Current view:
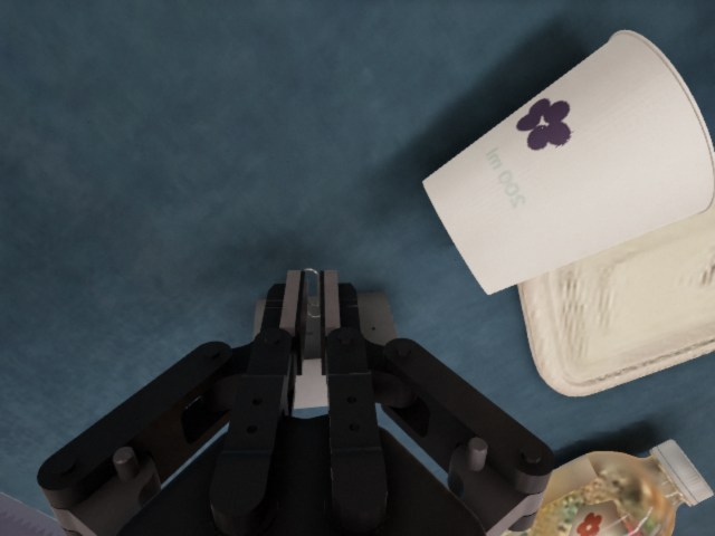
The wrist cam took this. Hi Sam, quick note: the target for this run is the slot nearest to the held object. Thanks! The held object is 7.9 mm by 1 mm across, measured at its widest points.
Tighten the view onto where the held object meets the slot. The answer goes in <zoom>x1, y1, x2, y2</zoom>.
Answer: <zoom>240, 260, 370, 390</zoom>
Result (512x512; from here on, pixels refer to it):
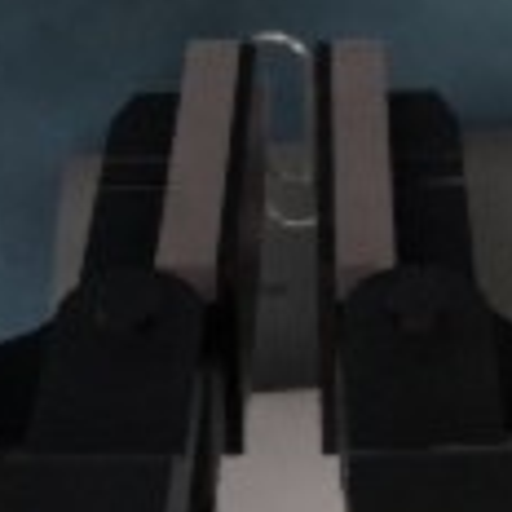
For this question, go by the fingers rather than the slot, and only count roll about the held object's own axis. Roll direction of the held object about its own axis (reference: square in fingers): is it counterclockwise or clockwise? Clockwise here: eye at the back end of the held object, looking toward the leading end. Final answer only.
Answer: clockwise
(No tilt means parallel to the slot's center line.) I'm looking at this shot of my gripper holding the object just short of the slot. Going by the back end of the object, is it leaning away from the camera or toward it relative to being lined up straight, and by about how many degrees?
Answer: Toward the camera, 11°
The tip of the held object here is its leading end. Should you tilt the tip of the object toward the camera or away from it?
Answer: toward
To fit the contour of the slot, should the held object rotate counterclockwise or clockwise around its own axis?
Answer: counterclockwise
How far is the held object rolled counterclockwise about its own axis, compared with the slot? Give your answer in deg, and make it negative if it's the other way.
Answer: -20
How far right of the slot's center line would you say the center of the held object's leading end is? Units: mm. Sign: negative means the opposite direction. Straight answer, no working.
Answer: 5.0
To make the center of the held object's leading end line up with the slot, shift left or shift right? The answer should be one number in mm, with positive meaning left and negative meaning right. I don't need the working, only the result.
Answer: 5.0
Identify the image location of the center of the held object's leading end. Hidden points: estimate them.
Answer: (291, 223)
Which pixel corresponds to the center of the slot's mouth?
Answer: (249, 291)
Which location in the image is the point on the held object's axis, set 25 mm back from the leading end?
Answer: (283, 60)
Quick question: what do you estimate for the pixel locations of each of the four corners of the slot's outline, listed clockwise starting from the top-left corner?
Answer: (208, 288), (289, 282), (290, 294), (208, 300)
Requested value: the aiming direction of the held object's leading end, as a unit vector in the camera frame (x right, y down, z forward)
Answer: [-0.03, 0.71, 0.71]
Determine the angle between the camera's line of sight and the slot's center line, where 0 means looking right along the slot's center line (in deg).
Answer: 49 deg
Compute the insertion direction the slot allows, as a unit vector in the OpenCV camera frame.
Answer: [-0.01, 0.83, 0.56]
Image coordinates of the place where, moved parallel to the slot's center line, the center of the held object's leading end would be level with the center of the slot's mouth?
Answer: (295, 291)
